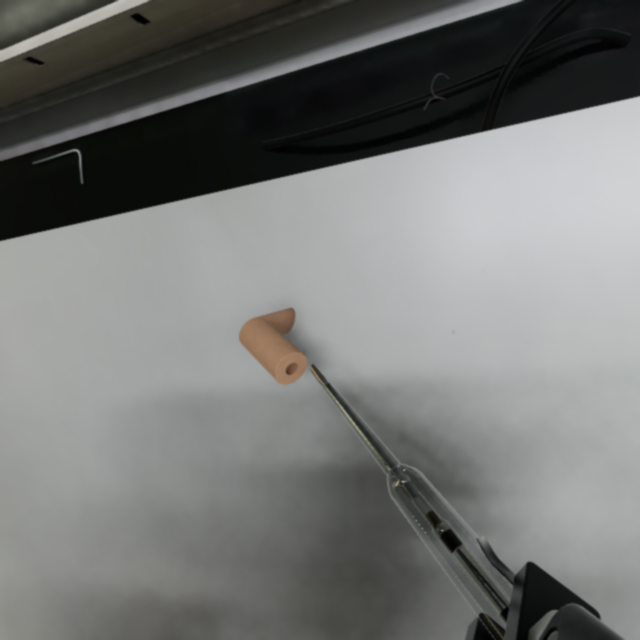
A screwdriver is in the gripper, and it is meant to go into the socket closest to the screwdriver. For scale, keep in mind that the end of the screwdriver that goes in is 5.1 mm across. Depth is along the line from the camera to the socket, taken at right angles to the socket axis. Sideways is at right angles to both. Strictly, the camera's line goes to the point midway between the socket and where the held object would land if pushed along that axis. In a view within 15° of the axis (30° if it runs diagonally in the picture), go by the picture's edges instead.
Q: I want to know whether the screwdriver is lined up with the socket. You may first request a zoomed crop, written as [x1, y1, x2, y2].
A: [250, 330, 360, 440]
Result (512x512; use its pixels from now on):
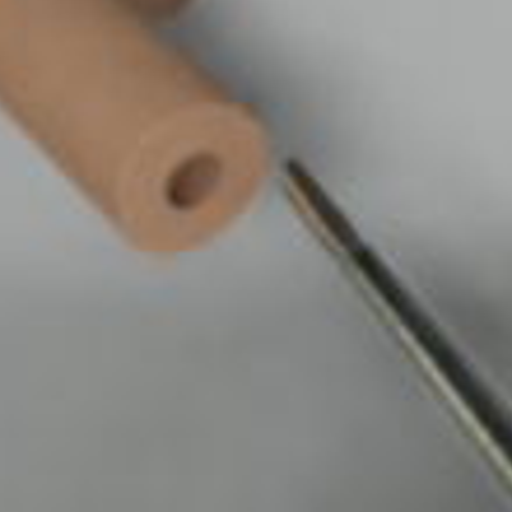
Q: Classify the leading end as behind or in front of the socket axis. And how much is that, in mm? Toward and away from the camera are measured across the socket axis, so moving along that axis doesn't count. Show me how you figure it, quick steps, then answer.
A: Leading end at [284, 168], socket at [194, 181]
Gap along the axis ≈ 2.5 mm
Pushed straight in, it lands at [270, 155]
Its miss has a component of 37.4 px away from the viewer
Scale that way ≈ 6.89 px/mm
Offset = 37.4 / 6.89 = 5.4 mm
Final answer: 5.4 mm behind
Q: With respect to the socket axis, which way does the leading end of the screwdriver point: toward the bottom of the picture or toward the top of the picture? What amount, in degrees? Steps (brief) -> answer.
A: Leading end at [284, 168]
30 mm back along its center line: [457, 383]
If it were straight, that would be at [478, 347]
The difference has a component of 40.2 px toward the bottom of the picture
At about 11.55 px/mm, that's 40.2 / 11.55 = 3.5 mm
Its rear end leans asin(3.5 / 30) = 7° that way, so its leading end points toward the top of the picture
Final answer: 7 degrees up
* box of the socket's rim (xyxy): [166, 153, 221, 208]
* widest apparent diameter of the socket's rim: 65 px
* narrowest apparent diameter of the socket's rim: 43 px
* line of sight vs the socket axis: 48 degrees
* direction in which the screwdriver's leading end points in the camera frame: [-0.52, -0.56, 0.65]
